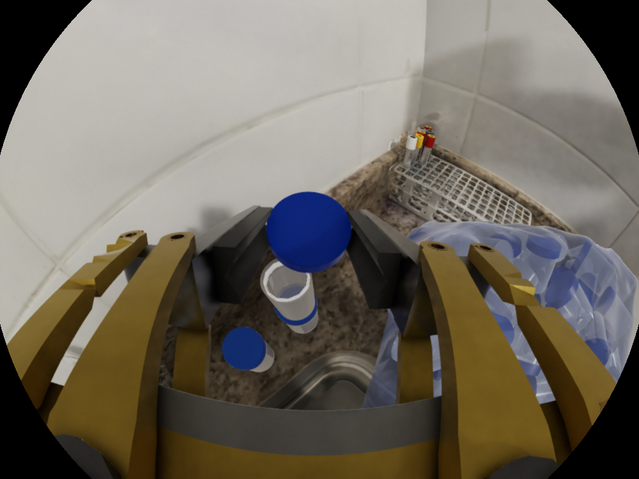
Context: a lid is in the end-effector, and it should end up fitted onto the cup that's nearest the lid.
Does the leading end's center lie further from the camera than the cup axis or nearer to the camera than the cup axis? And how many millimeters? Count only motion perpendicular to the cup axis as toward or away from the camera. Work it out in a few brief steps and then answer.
Leading end at (308,234), cup at (285,278)
Gap along the axis ≈ 65.5 mm
Pushed straight on, it lands at (317,286)
Its miss has a component of 16.6 px nearer to the camera
Scale that way ≈ 1.07 px/mm
Offset = 16.6 / 1.07 = 15.5 mm
Answer: Nearer, 15.5 mm
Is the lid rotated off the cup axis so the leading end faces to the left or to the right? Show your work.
Leading end at (308,234)
10 mm back along its center line: (308,225)
If it were straight, that would be at (306,222)
The difference has a component of 1.3 px to the right
At about 1.88 px/mm, that's 1.3 / 1.88 = 0.7 mm
Its back end leans asin(0.7 / 10) = 4° that way, so its leading end points to the left
Answer: Left
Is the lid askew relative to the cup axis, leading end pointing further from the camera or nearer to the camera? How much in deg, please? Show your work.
Leading end at (308,234)
10 mm back along its center line: (308,225)
If it were straight, that would be at (306,222)
The difference has a component of 3.6 px nearer to the camera
At about 1.4 px/mm, that's 3.6 / 1.4 = 2.6 mm
Its back end leans asin(2.6 / 10) = 15° that way, so its leading end points further from the camera
Answer: Further, 15°
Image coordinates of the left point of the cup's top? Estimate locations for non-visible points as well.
(263,285)
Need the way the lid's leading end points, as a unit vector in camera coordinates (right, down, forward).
[-0.07, 0.43, 0.90]
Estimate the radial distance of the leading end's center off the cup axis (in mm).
27.9 mm
